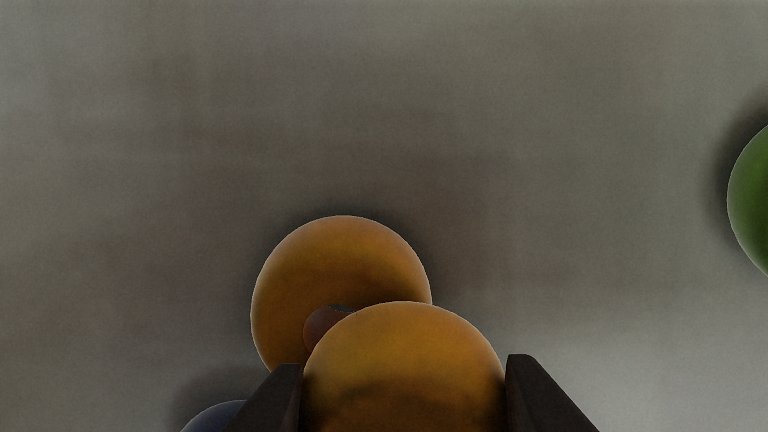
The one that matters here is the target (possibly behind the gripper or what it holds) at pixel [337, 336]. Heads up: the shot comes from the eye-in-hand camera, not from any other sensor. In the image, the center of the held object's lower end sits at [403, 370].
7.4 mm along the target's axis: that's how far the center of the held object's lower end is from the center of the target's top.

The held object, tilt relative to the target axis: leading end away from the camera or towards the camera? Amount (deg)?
towards, 8°
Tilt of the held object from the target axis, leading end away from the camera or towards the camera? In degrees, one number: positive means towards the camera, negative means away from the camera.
8
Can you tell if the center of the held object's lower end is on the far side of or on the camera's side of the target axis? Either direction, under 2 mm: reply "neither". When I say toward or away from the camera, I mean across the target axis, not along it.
neither
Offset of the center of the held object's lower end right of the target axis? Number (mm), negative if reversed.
10.1
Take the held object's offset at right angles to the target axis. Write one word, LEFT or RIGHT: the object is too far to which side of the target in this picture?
RIGHT
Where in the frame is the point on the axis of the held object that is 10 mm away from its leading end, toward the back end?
[403, 418]
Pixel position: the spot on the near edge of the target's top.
[344, 259]
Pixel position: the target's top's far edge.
[331, 408]
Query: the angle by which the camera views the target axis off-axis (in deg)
29°
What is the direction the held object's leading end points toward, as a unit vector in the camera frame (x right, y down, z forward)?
[0.02, -0.48, 0.88]
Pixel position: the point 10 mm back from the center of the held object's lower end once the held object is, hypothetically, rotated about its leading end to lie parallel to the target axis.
[402, 410]
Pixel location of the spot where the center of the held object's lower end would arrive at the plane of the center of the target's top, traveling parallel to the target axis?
[404, 344]
